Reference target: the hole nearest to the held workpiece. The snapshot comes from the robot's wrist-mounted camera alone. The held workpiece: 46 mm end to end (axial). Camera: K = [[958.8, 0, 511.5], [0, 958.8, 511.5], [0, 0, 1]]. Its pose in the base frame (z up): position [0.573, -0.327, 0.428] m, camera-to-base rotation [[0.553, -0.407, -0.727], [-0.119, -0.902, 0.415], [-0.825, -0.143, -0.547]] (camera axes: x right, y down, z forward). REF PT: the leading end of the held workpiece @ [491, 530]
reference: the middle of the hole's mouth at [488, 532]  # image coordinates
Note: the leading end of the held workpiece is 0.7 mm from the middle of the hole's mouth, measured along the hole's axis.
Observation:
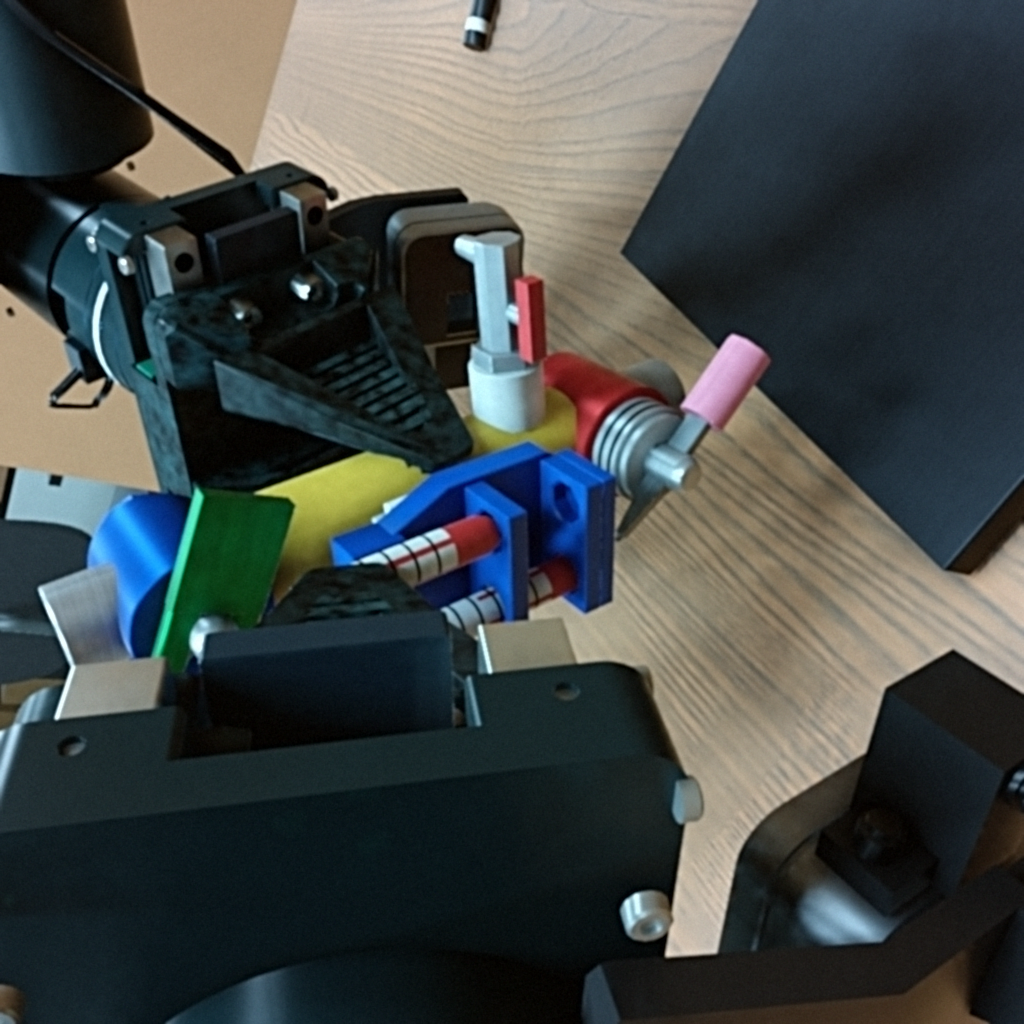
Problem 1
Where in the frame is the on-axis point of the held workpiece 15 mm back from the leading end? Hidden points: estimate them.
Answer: [433, 554]
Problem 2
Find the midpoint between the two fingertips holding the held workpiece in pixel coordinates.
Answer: [349, 586]
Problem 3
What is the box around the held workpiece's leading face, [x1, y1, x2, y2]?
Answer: [481, 513, 502, 547]
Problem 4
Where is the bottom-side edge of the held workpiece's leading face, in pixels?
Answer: [498, 547]
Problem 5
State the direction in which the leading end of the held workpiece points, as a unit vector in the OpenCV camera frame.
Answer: [0.79, -0.32, 0.52]
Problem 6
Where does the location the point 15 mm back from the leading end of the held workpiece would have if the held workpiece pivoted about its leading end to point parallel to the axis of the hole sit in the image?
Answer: [432, 554]
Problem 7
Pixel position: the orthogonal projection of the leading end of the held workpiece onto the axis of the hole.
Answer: [486, 533]
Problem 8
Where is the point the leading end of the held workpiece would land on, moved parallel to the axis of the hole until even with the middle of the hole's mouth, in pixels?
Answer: [494, 529]
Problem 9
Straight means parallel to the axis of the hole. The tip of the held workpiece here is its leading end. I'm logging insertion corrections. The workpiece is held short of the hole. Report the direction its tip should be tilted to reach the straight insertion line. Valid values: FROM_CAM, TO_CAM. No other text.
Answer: TO_CAM
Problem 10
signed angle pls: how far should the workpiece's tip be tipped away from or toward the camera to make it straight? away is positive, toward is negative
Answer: -3°
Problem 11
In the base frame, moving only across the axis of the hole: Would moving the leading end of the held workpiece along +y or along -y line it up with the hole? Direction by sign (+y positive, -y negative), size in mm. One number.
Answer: 1
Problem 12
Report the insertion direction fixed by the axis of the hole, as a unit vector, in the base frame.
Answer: [0.25, 0.39, -0.89]
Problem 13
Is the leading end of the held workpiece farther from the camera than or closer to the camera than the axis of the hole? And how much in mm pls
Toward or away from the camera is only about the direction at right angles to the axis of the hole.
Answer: 3 mm closer
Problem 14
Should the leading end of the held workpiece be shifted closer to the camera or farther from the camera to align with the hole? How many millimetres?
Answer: 3 mm farther
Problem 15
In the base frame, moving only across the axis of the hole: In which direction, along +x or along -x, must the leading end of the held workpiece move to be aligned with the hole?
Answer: -x
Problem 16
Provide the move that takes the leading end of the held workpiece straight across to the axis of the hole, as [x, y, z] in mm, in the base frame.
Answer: [-2.9, 0.6, -0.5]
